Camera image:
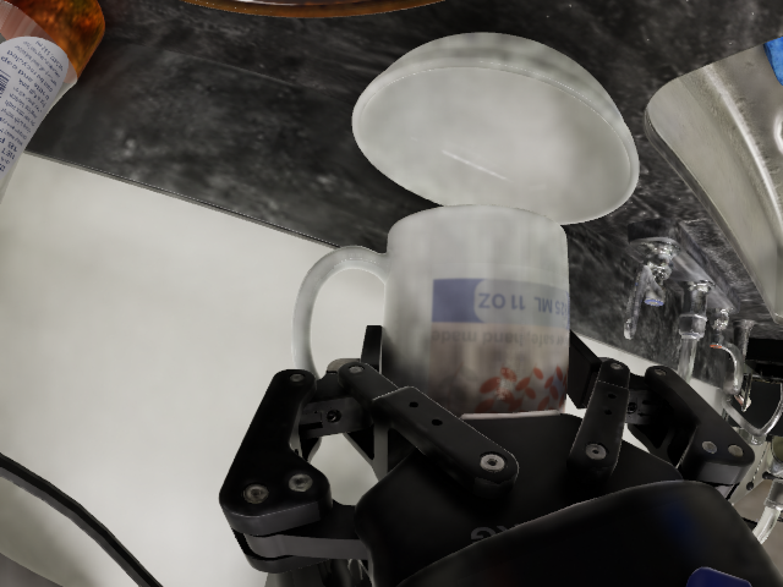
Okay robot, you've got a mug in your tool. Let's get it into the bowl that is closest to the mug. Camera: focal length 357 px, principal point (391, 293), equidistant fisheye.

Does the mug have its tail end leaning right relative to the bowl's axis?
Yes

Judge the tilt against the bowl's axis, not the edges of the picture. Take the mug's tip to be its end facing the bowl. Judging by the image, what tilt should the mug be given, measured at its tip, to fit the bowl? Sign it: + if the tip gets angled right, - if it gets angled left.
12.4°

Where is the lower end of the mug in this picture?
(477, 238)

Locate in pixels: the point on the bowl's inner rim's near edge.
(508, 72)

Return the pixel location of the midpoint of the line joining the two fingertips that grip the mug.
(467, 337)

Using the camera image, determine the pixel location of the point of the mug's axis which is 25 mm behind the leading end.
(476, 292)

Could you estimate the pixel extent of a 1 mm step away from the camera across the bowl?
1.0

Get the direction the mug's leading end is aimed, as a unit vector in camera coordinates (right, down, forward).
[0.06, -0.99, 0.15]

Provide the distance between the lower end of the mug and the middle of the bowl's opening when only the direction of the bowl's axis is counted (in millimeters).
37.5

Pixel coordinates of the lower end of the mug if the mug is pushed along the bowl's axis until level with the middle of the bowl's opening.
(492, 168)
